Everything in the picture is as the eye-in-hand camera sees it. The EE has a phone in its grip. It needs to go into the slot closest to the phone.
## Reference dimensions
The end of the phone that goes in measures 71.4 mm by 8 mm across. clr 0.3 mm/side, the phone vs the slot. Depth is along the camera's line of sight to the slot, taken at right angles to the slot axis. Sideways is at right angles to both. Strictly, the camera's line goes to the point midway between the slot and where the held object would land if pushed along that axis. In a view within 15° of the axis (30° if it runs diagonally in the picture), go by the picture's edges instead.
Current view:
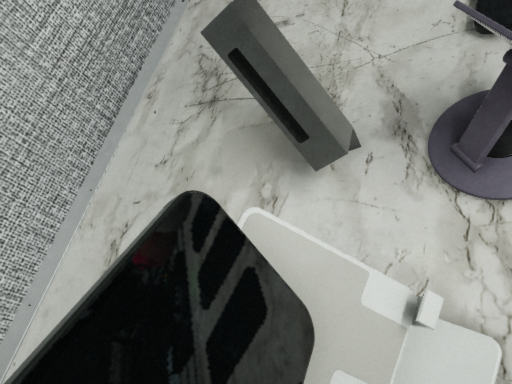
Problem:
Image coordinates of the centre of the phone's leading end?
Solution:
(255,256)

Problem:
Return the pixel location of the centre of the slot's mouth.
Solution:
(269,98)

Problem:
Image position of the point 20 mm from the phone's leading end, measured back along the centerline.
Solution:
(234,297)

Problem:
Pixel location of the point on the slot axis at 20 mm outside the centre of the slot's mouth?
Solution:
(261,111)

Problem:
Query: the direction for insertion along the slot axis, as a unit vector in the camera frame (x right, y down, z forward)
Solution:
[0.27, -0.57, 0.78]

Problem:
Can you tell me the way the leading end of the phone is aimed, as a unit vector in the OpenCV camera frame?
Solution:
[0.34, -0.53, 0.77]

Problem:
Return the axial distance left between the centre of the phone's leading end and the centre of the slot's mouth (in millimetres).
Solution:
135.1

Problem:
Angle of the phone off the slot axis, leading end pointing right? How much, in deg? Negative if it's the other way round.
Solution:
5

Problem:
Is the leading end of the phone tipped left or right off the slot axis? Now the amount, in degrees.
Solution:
5 degrees right

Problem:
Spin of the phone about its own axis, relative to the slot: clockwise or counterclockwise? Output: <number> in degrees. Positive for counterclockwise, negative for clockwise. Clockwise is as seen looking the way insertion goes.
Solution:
-1
